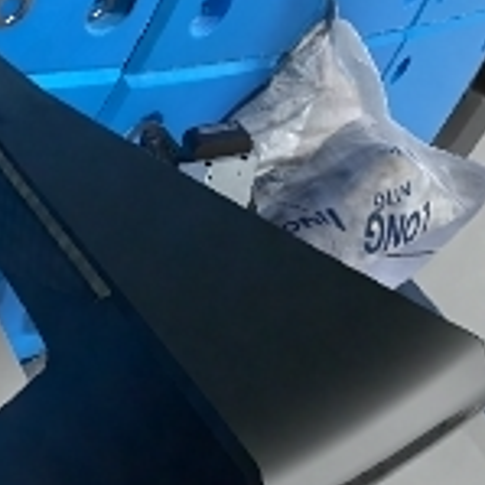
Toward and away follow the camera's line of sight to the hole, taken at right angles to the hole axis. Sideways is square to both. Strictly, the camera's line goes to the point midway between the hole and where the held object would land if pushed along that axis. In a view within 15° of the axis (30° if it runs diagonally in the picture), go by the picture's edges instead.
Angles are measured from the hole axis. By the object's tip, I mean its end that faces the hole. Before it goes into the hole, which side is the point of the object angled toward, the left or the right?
It's angled toward the right.
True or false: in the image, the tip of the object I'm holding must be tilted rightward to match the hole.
False
